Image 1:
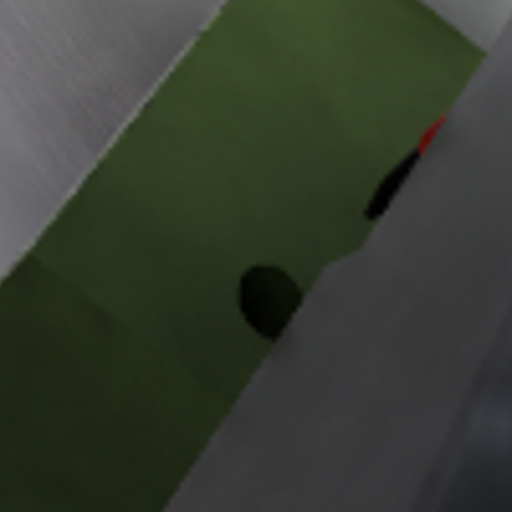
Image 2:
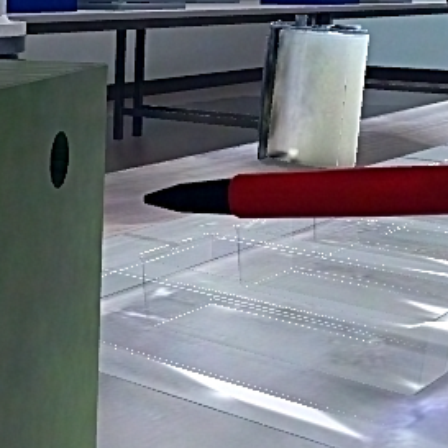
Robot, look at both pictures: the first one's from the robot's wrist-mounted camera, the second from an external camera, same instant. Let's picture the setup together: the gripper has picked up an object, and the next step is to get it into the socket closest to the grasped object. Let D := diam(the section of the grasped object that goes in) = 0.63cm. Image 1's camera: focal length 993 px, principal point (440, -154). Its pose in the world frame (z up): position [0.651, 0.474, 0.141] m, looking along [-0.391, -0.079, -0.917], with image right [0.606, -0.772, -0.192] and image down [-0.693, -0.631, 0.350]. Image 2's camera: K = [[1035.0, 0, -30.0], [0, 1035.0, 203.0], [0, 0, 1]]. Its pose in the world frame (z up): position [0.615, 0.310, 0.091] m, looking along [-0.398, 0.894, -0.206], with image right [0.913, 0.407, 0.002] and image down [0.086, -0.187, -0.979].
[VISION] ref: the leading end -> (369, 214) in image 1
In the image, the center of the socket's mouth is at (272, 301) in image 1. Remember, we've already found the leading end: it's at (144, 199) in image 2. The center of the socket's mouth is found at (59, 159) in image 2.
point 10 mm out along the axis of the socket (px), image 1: (326, 250)
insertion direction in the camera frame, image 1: [-0.61, 0.69, 0.39]
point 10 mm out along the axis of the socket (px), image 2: (127, 164)
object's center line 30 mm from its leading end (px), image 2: (377, 192)
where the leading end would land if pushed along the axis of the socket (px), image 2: (54, 191)
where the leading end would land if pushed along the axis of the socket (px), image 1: (299, 280)
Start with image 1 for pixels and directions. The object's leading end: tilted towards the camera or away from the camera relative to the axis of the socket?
away
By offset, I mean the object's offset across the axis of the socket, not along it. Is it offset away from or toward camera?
Away
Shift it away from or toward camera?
Toward
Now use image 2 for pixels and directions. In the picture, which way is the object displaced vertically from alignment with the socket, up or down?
Down
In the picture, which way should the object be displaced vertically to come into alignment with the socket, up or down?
Up
